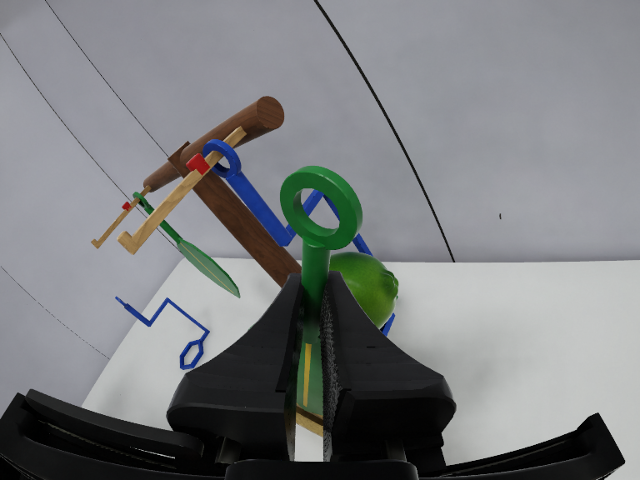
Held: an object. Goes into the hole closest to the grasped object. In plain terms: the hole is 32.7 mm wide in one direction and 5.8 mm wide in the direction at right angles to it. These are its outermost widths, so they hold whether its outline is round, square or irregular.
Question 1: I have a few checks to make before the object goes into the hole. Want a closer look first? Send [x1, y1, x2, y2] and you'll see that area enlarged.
[230, 340, 350, 460]
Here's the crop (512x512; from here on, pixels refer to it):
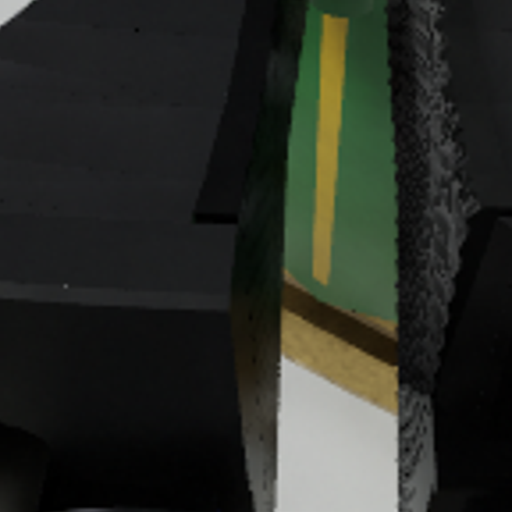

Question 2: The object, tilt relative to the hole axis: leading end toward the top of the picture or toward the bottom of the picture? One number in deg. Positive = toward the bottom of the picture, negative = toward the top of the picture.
12

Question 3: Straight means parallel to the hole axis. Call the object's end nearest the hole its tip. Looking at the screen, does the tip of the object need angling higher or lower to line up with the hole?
Higher

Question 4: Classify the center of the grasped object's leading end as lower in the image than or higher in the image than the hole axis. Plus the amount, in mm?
Higher, 2.5 mm

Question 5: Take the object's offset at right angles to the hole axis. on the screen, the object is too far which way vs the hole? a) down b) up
b

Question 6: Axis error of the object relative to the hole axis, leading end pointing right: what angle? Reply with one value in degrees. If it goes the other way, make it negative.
-1

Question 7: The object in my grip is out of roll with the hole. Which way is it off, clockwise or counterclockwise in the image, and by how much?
Clockwise, by 4°.
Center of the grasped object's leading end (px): (323,294)
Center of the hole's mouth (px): (322,312)
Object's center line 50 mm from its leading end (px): (330,195)
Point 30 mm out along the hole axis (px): (322,297)
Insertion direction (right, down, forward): [-0.04, 0.59, 0.81]
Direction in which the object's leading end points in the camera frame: [-0.06, 0.74, 0.67]
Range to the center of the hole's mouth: 25.1 cm
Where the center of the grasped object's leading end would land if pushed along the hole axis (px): (323,298)
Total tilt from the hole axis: 12 degrees
